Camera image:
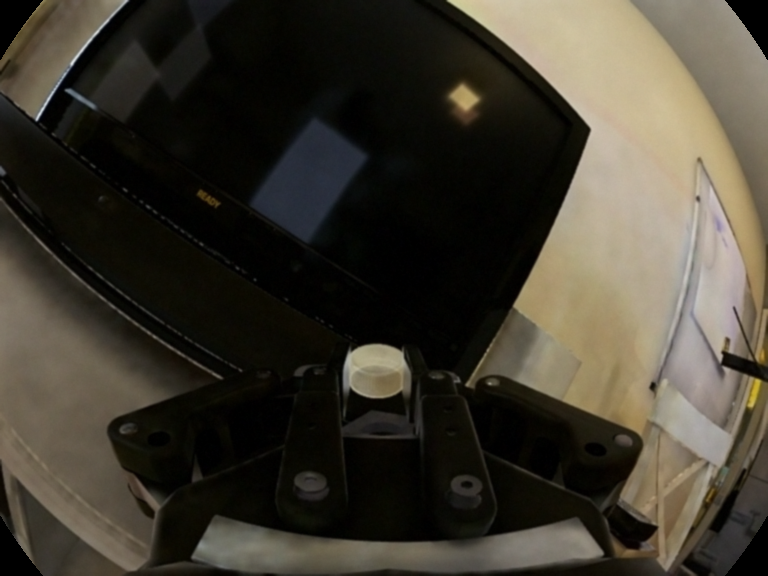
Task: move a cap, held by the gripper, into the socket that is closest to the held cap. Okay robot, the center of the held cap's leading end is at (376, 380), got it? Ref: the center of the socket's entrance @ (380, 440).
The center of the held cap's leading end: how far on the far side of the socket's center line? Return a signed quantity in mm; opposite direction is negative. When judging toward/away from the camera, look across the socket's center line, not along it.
+7

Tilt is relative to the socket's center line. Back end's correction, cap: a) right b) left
b

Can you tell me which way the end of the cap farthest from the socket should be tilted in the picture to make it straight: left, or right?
Left

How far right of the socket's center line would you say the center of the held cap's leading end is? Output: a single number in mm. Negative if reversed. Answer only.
+1

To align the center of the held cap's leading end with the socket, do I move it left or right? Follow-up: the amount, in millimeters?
1 mm left

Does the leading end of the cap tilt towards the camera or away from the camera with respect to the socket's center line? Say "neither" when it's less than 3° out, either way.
neither
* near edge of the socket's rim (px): (382, 460)
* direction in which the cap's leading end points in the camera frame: [-0.04, 0.94, 0.34]
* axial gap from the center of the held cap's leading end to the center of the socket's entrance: 35 mm
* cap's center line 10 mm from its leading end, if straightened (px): (375, 362)
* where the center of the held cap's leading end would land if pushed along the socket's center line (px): (381, 431)
